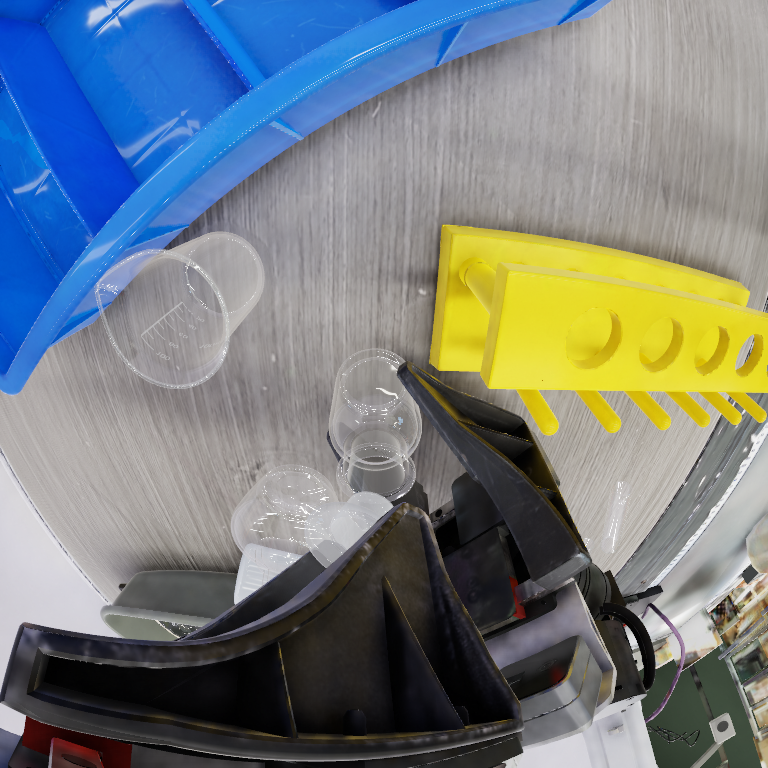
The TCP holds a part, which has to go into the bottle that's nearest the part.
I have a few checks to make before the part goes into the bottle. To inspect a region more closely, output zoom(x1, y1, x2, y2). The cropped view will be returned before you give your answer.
zoom(280, 400, 450, 570)
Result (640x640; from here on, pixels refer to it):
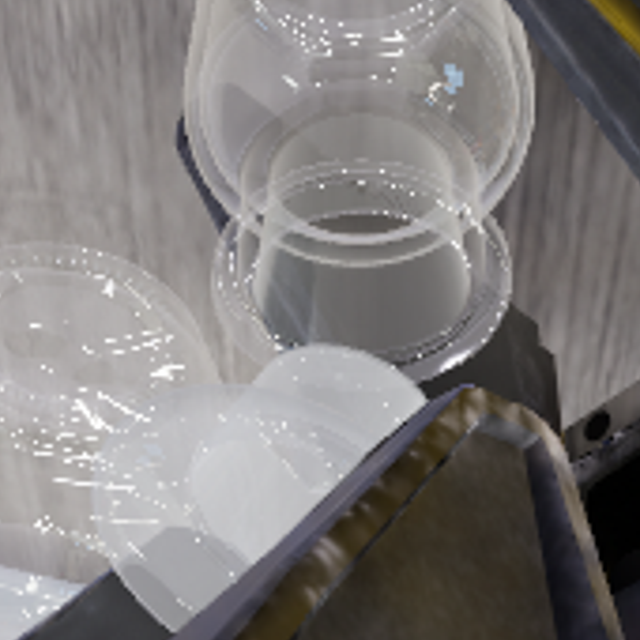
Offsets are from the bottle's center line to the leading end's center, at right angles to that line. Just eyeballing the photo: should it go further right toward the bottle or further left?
It should go further right.
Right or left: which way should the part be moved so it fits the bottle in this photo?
right
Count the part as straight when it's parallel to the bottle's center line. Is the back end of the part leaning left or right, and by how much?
Left, 19.8°
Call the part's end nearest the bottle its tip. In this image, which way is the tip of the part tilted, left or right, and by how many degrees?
Right, 19.8 degrees
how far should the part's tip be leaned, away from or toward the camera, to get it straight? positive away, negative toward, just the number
-10.9°
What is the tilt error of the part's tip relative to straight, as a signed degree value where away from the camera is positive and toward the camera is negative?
+10.9°
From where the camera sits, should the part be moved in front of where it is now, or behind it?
in front
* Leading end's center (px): (346, 425)
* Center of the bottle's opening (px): (361, 296)
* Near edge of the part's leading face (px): (351, 347)
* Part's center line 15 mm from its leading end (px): (294, 514)
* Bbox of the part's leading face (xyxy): [252, 343, 443, 502]
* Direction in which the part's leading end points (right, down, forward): [0.31, -0.32, 0.89]
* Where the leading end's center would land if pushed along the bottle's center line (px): (345, 342)
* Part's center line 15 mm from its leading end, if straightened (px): (346, 538)
